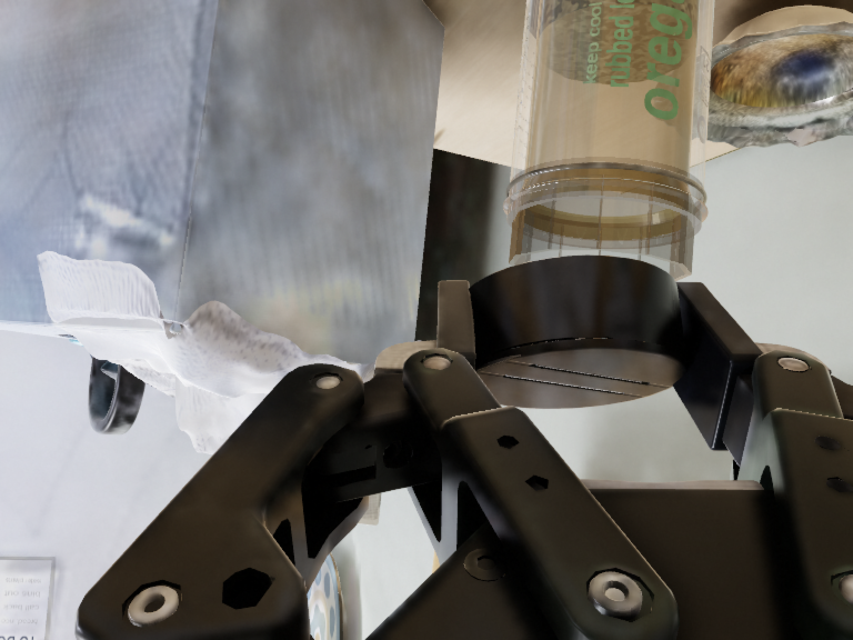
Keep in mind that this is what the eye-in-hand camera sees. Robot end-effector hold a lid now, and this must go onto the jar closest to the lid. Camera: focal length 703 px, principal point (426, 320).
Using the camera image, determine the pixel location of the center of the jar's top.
(597, 269)
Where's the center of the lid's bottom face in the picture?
(565, 301)
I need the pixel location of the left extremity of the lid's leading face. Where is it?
(459, 309)
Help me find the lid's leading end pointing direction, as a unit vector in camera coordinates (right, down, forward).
[-0.01, -0.93, 0.36]
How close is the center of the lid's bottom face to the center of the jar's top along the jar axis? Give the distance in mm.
10.1 mm
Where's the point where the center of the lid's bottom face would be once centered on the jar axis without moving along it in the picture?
(594, 309)
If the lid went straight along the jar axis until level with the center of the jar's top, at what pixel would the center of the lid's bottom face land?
(568, 259)
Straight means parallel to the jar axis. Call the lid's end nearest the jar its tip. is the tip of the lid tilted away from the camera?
yes
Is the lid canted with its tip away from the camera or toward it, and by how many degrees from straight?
Tip away from the camera, 13°
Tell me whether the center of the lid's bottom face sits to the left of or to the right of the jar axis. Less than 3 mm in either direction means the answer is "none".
Left
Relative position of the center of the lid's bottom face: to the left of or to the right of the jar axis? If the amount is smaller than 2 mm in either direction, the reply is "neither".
Left
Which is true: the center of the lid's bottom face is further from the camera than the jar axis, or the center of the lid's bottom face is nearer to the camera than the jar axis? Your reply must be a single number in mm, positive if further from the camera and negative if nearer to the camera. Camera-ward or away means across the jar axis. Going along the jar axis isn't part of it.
-9.0
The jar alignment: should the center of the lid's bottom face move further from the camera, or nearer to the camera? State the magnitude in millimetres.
9.0 mm further
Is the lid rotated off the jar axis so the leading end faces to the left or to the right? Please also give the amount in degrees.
9 deg left
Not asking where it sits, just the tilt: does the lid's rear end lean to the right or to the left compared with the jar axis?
Right
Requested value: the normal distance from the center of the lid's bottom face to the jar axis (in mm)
11.3
